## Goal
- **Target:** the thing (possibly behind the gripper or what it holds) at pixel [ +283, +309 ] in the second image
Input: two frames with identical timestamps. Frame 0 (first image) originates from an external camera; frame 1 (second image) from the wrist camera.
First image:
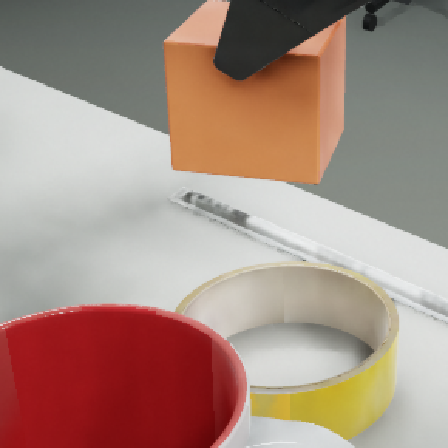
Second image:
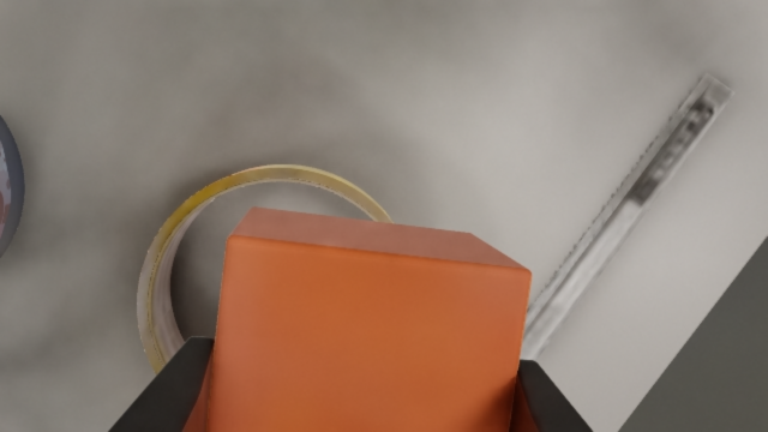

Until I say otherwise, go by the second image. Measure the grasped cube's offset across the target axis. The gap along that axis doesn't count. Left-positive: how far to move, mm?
18 mm
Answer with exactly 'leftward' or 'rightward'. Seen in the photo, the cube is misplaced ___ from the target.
rightward
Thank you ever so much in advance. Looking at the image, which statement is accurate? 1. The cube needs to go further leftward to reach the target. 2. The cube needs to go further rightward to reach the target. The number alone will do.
1
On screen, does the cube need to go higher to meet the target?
No
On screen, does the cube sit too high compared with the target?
Yes
